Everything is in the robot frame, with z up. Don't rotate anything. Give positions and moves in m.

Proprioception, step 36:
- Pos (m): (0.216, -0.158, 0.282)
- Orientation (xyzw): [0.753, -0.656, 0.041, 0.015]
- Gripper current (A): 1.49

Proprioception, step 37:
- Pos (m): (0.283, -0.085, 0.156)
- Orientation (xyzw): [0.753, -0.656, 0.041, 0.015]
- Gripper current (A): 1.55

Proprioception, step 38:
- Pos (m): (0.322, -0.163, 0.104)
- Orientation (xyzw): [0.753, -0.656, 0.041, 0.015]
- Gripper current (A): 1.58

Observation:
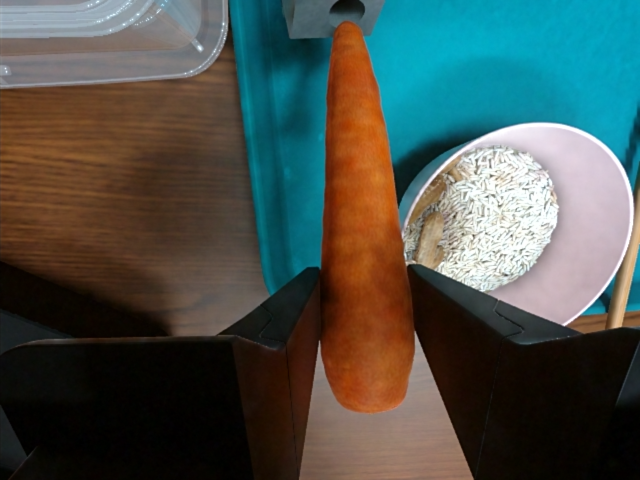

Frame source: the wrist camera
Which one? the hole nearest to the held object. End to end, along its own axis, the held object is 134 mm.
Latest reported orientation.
[0.753, -0.656, 0.041, 0.015]

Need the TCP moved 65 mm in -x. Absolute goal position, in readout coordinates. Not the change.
(0.257, -0.163, 0.104)

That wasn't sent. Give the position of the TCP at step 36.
(0.216, -0.158, 0.282)
